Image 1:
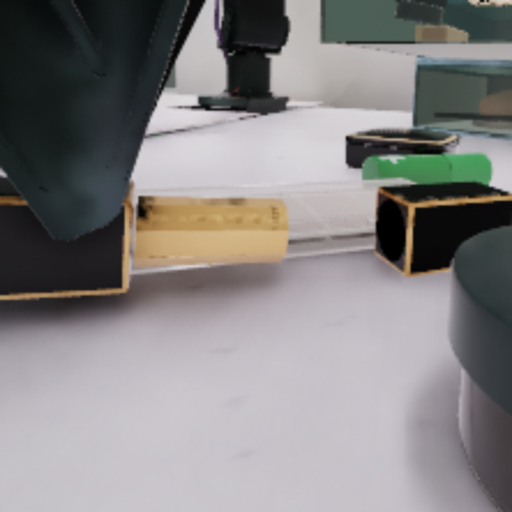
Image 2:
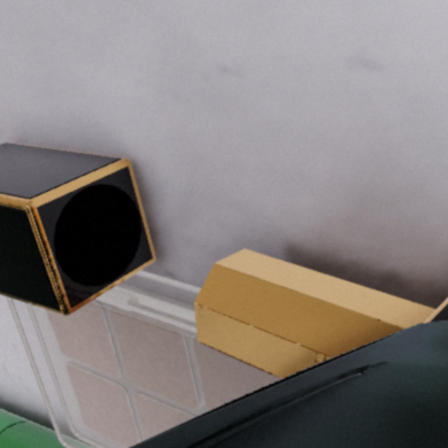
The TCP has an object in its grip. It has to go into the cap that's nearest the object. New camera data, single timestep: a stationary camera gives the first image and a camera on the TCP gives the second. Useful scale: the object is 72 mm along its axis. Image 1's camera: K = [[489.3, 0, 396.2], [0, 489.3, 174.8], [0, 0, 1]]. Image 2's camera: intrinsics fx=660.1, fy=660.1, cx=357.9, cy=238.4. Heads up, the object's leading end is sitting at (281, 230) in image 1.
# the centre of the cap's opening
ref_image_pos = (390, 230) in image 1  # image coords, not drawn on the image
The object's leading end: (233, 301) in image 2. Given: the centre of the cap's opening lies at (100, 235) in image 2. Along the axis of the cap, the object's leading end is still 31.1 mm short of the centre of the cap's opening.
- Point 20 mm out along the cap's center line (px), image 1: (326, 236)
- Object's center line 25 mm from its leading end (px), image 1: (183, 230)
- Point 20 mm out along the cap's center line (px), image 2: (180, 253)
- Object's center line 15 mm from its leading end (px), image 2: (306, 328)
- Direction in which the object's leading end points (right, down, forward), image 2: [-0.82, -0.23, 0.52]
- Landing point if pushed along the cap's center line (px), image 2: (103, 267)
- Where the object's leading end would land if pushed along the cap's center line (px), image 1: (381, 220)

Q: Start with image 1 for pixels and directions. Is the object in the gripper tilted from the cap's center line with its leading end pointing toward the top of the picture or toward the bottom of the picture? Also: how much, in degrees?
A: 5° down

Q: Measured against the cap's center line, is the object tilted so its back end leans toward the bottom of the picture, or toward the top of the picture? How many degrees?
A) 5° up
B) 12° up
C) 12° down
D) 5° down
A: A

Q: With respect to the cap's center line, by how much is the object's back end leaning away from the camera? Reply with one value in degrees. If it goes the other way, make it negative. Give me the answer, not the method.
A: 1

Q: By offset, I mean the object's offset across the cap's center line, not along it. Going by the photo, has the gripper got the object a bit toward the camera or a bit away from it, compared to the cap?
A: A bit away from the camera, 5.3 mm.

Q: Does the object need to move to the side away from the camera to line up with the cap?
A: No

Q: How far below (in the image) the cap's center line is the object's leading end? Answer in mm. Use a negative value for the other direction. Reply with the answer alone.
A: -3.1

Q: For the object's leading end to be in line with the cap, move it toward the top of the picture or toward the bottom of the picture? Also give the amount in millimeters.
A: 3.1 mm down
